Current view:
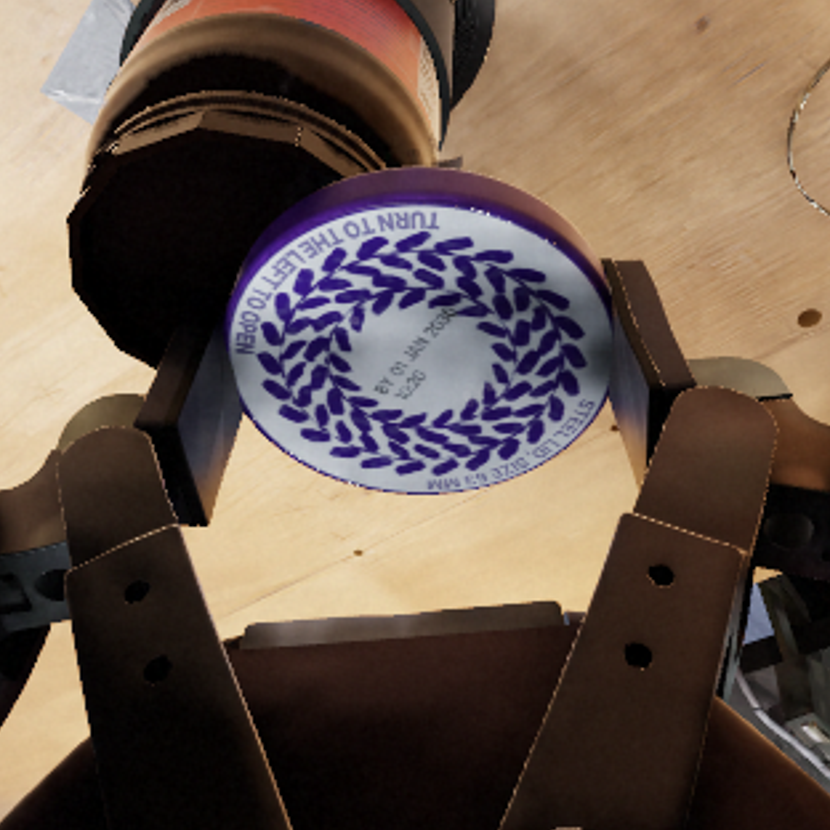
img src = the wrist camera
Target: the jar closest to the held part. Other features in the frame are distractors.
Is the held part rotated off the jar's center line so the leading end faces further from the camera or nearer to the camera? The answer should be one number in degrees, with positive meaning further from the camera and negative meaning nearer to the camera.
1.2

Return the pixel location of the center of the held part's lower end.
x=421, y=328

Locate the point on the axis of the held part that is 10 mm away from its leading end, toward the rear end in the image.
x=421, y=367

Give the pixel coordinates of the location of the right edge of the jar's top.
x=404, y=303

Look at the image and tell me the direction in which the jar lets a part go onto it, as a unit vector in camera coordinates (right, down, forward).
[0.01, -0.59, 0.81]

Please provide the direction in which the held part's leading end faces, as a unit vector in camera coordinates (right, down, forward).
[0.01, -0.57, 0.82]

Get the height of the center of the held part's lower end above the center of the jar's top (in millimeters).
4.9 mm

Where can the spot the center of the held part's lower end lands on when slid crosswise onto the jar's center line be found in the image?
x=232, y=297

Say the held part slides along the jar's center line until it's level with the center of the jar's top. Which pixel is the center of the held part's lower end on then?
x=421, y=310

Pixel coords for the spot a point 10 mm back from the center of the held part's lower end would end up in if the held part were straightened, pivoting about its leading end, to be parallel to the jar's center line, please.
x=420, y=368
